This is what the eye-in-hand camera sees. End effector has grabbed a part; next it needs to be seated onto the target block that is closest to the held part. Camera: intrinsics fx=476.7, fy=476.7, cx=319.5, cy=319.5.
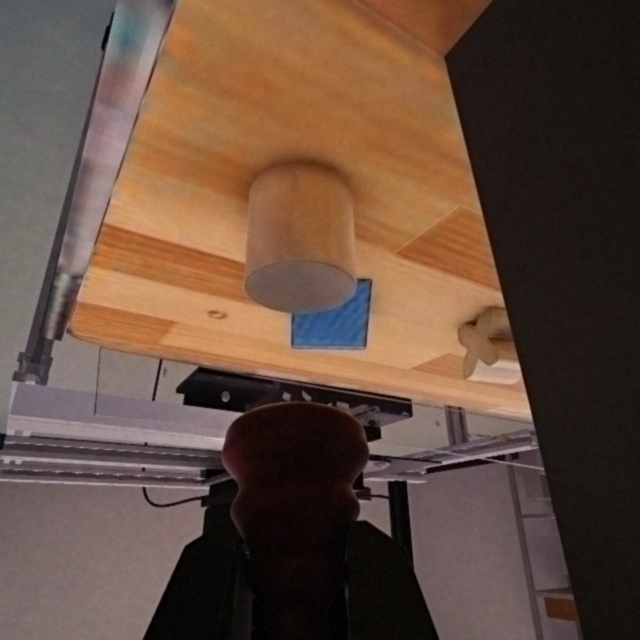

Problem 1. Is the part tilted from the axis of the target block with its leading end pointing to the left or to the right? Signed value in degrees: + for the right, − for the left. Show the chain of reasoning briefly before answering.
Leading end at [296, 424]
30 mm back along its center line: [295, 564]
If it were straight, that would be at [295, 565]
The difference has a component of 0.7 px to the right
At about 4.84 px/mm, that's 0.7 / 4.84 = 0.1 mm
Its tail end leans asin(0.1 / 30) = 0° that way
Answer: 0

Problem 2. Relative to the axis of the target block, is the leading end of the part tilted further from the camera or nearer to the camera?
Further

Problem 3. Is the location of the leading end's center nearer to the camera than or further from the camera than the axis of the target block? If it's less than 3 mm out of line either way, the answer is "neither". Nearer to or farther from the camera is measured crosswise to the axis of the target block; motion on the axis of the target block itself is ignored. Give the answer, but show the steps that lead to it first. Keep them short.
Leading end at [296, 424], target block at [300, 291]
Gap along the axis ≈ 32.2 mm
Pushed straight on, it lands at [297, 303]
Its miss has a component of 12.4 px further from the camera
Scale that way ≈ 1.77 px/mm
Offset = 12.4 / 1.77 = 7.0 mm
Answer: Further
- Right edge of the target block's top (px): [357, 291]
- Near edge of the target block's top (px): [301, 260]
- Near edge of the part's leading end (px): [295, 396]
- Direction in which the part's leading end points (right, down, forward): [-0.03, -0.82, 0.57]
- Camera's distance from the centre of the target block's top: 12.1 cm
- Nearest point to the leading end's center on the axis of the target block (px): [300, 417]
